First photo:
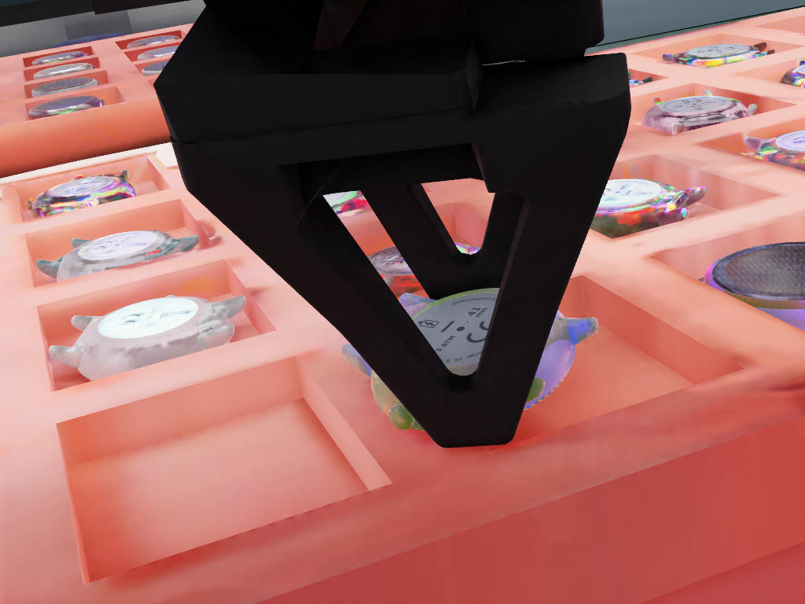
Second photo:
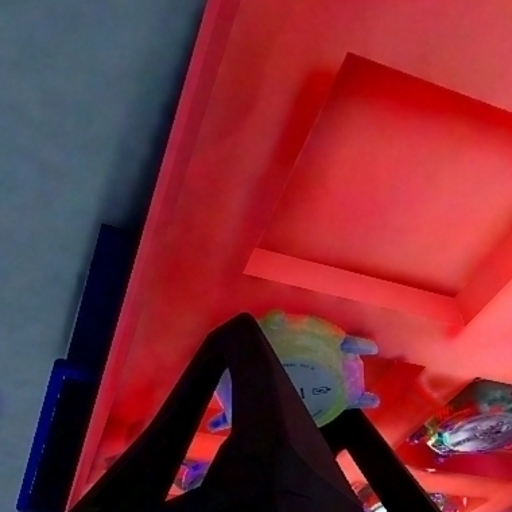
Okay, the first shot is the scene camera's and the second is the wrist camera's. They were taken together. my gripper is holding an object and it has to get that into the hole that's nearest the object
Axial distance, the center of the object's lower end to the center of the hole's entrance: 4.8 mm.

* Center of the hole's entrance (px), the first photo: [542, 349]
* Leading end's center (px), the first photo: [475, 373]
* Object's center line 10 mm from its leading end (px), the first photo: [463, 333]
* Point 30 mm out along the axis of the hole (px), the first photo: [530, 222]
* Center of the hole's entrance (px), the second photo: [289, 399]
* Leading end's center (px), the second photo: [284, 368]
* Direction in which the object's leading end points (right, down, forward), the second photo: [-0.03, -0.64, 0.77]
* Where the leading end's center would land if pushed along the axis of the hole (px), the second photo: [283, 355]
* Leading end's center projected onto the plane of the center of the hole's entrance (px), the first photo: [478, 393]

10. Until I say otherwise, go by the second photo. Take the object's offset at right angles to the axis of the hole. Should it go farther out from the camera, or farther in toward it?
Farther out from the camera, 23.6 mm.

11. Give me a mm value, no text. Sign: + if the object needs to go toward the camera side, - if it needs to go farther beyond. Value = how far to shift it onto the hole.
-23.6

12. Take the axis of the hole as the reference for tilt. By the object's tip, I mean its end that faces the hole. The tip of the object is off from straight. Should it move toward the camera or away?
toward

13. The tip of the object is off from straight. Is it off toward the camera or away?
away

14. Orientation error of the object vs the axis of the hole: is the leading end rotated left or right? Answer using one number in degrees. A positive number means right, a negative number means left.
-2

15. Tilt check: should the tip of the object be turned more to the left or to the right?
right
